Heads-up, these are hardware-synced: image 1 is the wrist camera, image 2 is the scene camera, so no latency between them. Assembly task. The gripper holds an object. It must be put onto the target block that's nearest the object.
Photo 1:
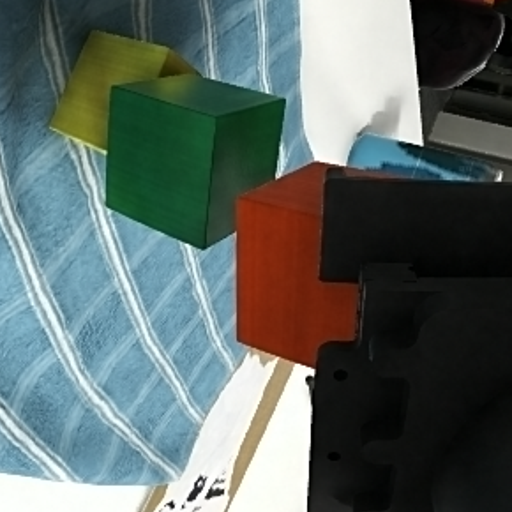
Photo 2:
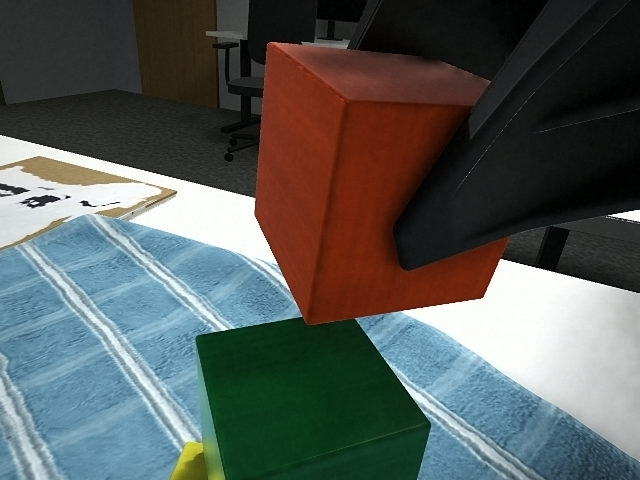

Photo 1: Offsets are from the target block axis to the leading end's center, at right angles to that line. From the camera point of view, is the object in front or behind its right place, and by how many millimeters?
In front, 12.4 mm

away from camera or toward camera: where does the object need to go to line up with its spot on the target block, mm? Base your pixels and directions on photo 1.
away from camera, 12.4 mm

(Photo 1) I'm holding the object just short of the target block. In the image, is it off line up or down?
down

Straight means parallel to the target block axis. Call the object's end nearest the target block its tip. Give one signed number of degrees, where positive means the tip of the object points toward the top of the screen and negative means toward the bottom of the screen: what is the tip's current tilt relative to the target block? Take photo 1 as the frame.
-4

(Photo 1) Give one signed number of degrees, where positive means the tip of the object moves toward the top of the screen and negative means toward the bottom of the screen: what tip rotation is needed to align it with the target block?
4

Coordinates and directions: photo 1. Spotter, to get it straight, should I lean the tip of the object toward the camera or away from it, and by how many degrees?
Toward the camera, 5°
